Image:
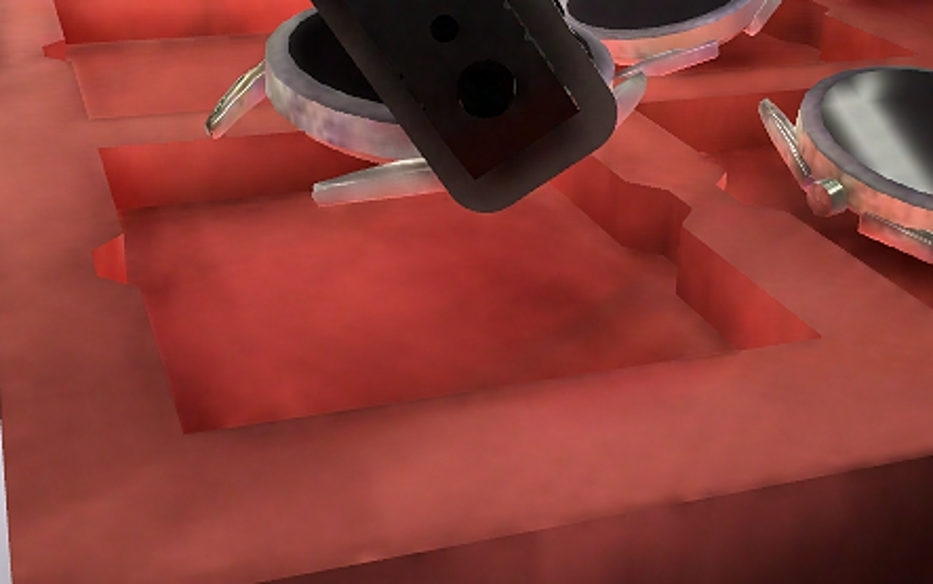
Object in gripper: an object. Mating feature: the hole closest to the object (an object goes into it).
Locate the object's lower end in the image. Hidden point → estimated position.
(438, 118)

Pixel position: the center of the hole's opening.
(407, 229)

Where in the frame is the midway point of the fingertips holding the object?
(509, 80)

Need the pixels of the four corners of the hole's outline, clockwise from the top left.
(67, 149), (560, 109), (858, 334), (136, 442)

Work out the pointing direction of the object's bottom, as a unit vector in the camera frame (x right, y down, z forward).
[-0.07, 0.87, 0.48]

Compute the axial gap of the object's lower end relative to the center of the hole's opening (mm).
13.5 mm

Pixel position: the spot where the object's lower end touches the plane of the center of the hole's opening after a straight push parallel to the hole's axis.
(437, 211)

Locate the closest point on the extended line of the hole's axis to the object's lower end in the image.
(408, 133)

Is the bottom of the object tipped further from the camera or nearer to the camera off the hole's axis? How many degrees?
Further, 8°

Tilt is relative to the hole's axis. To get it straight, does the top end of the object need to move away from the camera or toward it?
Away

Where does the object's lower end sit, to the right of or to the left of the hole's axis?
Right

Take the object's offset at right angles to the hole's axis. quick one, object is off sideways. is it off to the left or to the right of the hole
to the right

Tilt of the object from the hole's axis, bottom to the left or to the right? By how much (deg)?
Left, 2°

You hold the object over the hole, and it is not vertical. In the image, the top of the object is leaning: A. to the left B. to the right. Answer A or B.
B

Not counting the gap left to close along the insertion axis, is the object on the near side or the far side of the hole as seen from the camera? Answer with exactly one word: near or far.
far

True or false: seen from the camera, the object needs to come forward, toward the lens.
True
